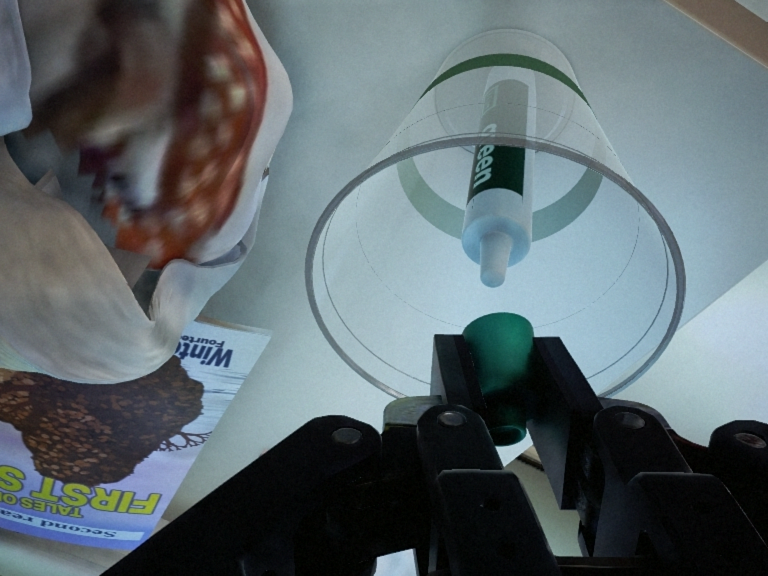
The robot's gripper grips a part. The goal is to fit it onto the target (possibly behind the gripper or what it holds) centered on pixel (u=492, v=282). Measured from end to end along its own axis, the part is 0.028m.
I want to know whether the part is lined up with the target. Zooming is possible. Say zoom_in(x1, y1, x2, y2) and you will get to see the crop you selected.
zoom_in(360, 230, 610, 480)
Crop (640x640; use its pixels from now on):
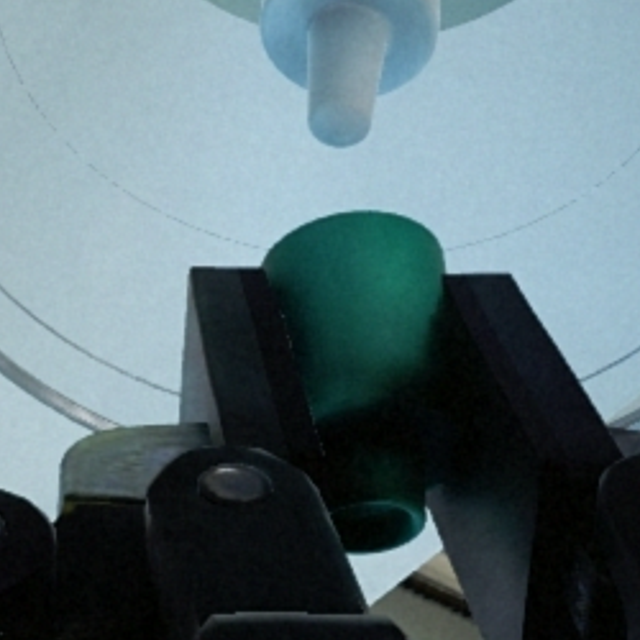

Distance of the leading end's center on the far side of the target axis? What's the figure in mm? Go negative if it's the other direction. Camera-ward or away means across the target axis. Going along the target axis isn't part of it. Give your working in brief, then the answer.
Leading end at x=348, y=262, target at x=338, y=134
Gap along the axis ≈ 9.3 mm
Pushed straight on, it lands at x=353, y=195
Its miss has a component of 60.2 px away from the camera
Scale that way ≈ 7.81 px/mm
Offset = 60.2 / 7.81 = 7.7 mm
Final answer: +7.7

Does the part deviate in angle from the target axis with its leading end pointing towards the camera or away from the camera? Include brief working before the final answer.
Leading end at x=348, y=262
20 mm back along its center line: x=361, y=450
If it were straight, that would be at x=337, y=426
The difference has a component of 25.3 px away from the camera
At about 7.58 px/mm, that's 25.3 / 7.58 = 3.3 mm
Its rear end leans asin(3.3 / 20) = 9° that way, so its leading end points towards the camera
Final answer: Towards

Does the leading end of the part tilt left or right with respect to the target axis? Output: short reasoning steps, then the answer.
Leading end at x=348, y=262
20 mm back along its center line: x=361, y=450
If it were straight, that would be at x=337, y=426
The difference has a component of 25.8 px right
At about 11.77 px/mm, that's 25.8 / 11.77 = 2.2 mm
Its rear end leans asin(2.2 / 20) = 6° that way, so its leading end points left
Final answer: Left
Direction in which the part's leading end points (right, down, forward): [0.04, -0.77, 0.63]
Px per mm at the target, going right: 10.7
